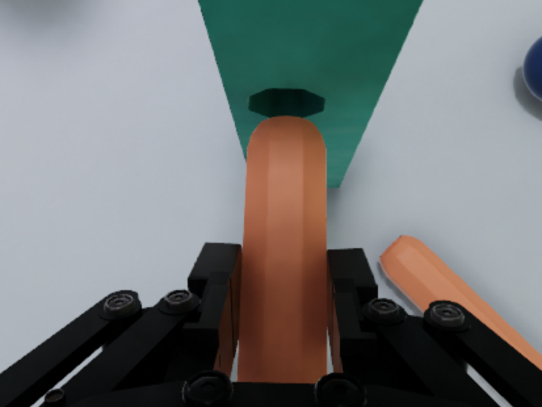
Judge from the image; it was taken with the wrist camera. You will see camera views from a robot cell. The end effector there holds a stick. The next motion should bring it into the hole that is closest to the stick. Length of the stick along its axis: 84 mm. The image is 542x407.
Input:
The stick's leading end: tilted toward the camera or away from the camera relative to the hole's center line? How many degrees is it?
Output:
Toward, 0.3°

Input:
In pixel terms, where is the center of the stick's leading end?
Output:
(286, 125)

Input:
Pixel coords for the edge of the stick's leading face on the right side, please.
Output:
(318, 125)

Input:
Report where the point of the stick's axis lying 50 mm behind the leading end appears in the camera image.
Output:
(282, 341)

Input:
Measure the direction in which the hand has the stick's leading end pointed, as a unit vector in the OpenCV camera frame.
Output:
[0.04, -0.95, 0.30]

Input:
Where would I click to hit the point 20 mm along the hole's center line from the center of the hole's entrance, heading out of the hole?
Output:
(284, 180)

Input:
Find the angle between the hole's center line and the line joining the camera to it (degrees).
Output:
67.3°

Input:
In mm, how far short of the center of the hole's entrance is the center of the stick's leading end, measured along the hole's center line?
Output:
6.6 mm

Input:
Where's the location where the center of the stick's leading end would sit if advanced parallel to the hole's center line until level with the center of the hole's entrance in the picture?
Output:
(287, 100)
